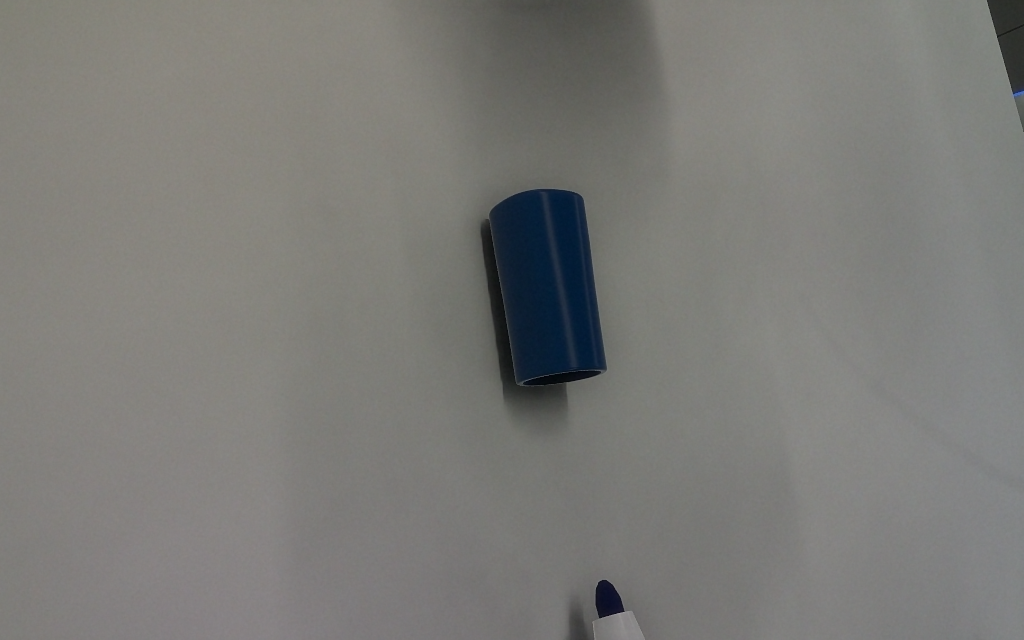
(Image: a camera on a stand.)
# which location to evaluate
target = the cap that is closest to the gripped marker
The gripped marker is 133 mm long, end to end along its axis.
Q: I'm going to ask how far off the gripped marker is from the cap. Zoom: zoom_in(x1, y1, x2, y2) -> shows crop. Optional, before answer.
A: zoom_in(310, 270, 680, 640)
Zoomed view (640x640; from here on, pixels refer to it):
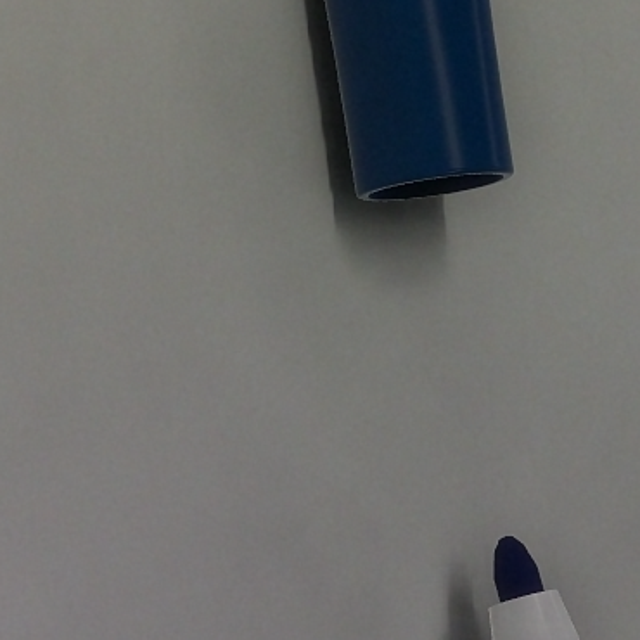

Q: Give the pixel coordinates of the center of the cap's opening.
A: [435, 187]

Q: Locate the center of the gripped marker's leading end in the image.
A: [505, 535]

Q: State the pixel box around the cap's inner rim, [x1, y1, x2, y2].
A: [368, 174, 502, 199]

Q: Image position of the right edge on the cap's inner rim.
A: [503, 177]

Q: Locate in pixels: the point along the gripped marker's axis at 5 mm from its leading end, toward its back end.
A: [519, 588]

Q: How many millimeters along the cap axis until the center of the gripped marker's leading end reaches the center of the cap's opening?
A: 35 mm

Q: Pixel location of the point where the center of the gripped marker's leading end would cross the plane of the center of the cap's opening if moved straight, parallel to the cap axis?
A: [451, 185]

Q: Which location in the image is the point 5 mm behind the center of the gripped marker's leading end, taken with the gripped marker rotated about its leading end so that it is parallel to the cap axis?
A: [513, 589]

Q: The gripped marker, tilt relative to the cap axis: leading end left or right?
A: Left

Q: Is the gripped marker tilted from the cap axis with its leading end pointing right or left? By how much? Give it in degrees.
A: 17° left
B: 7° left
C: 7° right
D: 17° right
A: B

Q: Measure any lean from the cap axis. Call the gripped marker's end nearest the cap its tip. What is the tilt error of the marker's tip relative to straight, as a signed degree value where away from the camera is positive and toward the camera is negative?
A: +13°

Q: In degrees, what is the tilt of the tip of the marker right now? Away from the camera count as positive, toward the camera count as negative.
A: +13°
